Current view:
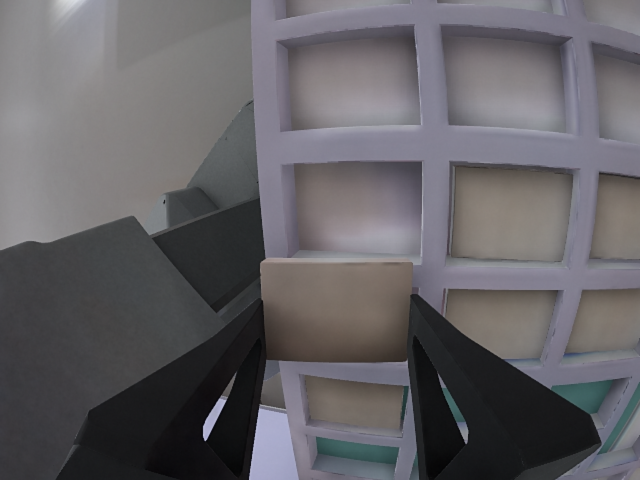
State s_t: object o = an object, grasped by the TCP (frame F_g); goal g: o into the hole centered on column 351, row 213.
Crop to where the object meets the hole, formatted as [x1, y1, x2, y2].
[170, 100, 500, 430]
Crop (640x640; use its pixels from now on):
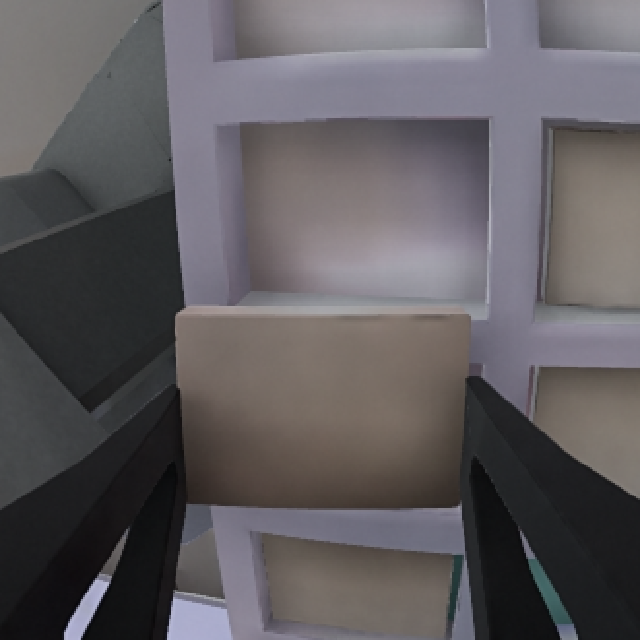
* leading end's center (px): (323, 401)
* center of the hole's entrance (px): (351, 221)
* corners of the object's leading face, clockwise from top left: (187, 305), (460, 305), (451, 486), (196, 483)
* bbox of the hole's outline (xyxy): [215, 118, 492, 322]
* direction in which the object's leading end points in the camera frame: [0.08, -0.10, 0.99]
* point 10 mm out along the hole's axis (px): (341, 231)
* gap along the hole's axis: 17.5 mm
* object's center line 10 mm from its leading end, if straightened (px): (310, 426)
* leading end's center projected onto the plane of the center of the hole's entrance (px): (342, 364)
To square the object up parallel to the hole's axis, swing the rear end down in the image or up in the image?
down
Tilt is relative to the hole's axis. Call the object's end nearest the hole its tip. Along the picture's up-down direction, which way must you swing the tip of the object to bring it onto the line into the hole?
Upward
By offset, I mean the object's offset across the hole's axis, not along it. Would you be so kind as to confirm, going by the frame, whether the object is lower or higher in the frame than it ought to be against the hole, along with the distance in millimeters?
Lower, 32.0 mm
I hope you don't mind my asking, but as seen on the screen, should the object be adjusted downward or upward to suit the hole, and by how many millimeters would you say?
Upward, 32.0 mm
